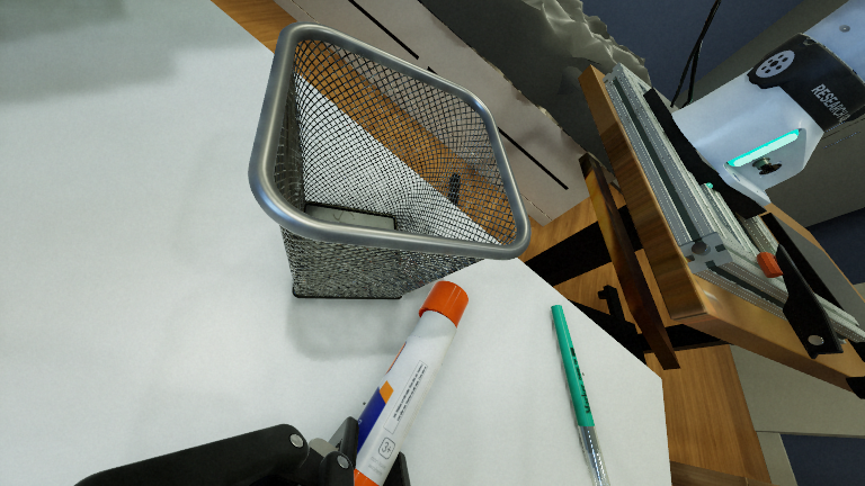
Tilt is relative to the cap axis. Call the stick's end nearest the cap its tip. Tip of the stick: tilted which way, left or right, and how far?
2° to the right
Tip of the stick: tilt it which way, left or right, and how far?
2° to the left
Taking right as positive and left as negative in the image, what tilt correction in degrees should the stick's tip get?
-2°
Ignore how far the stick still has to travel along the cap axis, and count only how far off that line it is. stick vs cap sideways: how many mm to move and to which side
2.3 mm, left
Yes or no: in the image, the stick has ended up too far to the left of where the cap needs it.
No
